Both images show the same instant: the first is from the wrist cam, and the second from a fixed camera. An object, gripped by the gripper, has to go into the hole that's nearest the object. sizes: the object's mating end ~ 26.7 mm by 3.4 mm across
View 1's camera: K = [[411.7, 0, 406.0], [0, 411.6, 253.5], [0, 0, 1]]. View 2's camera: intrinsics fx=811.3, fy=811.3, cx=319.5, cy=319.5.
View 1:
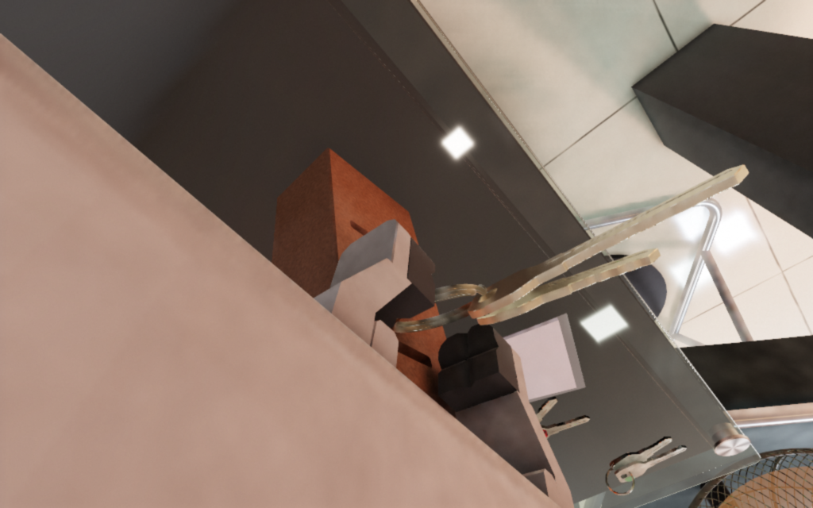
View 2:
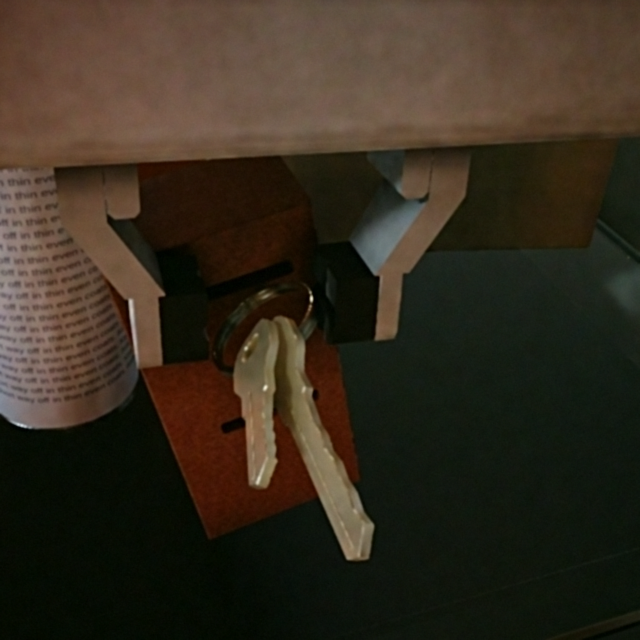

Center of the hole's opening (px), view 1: (399, 347)
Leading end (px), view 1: (396, 328)
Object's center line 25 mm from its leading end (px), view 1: (478, 291)
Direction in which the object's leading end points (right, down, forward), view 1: [-0.82, 0.43, 0.39]
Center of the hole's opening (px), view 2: (237, 284)
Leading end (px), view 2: (255, 298)
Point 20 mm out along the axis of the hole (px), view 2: (262, 336)
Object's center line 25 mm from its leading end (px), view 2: (274, 358)
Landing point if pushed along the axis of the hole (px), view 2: (252, 292)
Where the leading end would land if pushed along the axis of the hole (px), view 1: (390, 332)

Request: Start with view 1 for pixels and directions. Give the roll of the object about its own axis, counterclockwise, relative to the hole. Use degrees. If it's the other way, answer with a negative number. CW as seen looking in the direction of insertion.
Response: 21

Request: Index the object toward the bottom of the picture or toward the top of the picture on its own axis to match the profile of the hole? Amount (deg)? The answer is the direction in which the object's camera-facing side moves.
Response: 21° up

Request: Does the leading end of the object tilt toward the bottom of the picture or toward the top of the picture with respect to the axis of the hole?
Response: Up

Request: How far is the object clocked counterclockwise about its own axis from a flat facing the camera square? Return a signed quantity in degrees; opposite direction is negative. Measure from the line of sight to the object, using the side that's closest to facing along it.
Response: -16

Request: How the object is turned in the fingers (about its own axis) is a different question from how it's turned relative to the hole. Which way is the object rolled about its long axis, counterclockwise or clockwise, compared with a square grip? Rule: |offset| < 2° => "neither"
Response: Counterclockwise

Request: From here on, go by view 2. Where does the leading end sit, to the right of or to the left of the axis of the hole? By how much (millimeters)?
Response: 2.4 mm right

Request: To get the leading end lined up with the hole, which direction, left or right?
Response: Left
